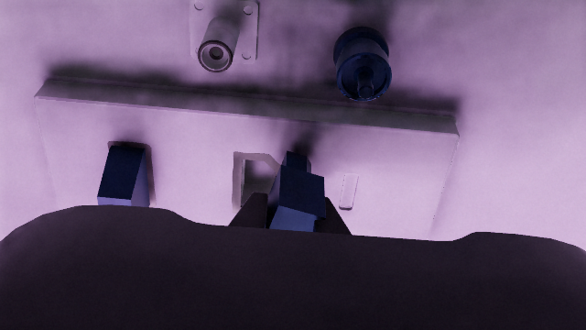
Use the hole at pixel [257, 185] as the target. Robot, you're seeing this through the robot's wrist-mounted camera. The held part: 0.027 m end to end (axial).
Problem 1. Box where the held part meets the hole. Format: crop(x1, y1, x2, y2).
crop(230, 120, 380, 270)
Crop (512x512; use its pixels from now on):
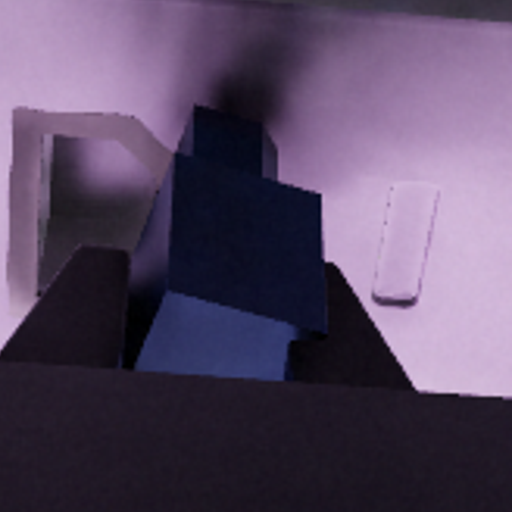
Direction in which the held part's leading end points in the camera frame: [0.02, -0.59, 0.81]
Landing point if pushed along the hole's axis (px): (209, 177)
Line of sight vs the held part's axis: 37.5 degrees
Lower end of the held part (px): (208, 192)
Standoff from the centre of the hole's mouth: 2 mm
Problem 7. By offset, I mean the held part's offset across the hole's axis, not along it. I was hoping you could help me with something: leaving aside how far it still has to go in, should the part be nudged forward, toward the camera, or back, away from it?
back
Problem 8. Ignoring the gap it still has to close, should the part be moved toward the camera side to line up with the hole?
No
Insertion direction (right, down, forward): [0.03, -0.60, 0.80]
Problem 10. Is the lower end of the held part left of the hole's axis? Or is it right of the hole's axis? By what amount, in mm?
Right, 9 mm
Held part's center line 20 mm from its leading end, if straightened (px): (198, 354)
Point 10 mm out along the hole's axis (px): (85, 299)
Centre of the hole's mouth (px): (95, 223)
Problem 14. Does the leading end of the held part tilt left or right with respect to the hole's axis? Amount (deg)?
Left, 0.7 degrees
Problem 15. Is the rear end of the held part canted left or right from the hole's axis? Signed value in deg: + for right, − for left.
0.7
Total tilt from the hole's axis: 1.0 degrees
